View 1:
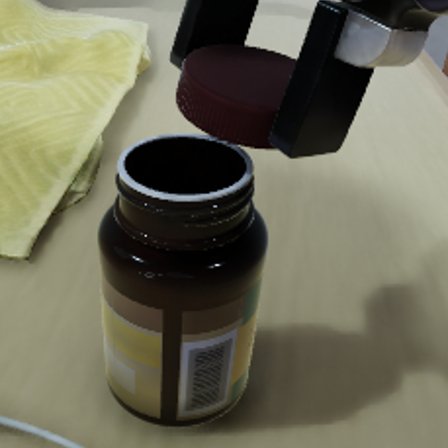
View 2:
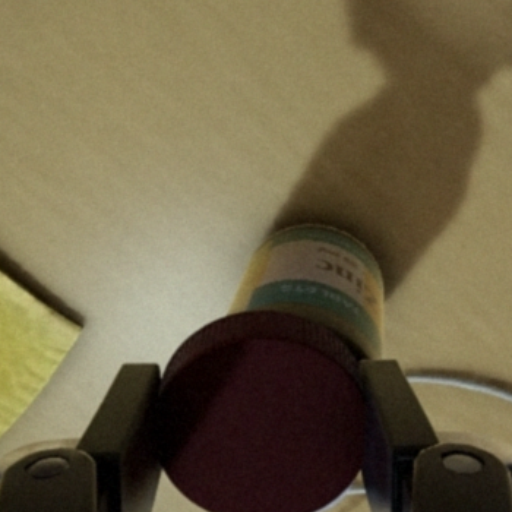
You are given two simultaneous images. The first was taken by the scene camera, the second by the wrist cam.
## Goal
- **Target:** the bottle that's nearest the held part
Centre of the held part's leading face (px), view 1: [249, 108]
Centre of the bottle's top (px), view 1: [185, 162]
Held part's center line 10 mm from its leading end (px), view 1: [257, 76]
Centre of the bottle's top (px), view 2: [278, 459]
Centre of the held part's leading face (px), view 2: [262, 404]
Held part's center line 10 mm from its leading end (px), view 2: [262, 434]
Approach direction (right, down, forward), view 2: [0.14, -0.38, 0.91]
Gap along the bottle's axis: 0.95 cm
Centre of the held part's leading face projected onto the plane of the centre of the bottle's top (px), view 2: [270, 376]
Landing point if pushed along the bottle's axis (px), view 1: [247, 139]
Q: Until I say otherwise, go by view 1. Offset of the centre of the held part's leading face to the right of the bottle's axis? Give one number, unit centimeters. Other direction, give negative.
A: 1.62
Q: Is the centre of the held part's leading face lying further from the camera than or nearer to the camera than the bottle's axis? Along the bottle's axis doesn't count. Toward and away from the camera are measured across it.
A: Further
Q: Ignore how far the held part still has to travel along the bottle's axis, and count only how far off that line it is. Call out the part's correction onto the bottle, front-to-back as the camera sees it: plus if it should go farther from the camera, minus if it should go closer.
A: -14.7 mm
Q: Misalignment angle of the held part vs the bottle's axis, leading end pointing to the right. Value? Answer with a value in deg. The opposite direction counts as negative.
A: -8
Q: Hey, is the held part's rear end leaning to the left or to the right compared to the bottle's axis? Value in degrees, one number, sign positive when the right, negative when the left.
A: 8
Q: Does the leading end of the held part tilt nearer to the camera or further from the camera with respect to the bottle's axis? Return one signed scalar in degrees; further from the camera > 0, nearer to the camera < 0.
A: 4
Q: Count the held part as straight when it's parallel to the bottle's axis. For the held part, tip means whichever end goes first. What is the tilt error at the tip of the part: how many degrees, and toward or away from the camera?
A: 4° away from the camera
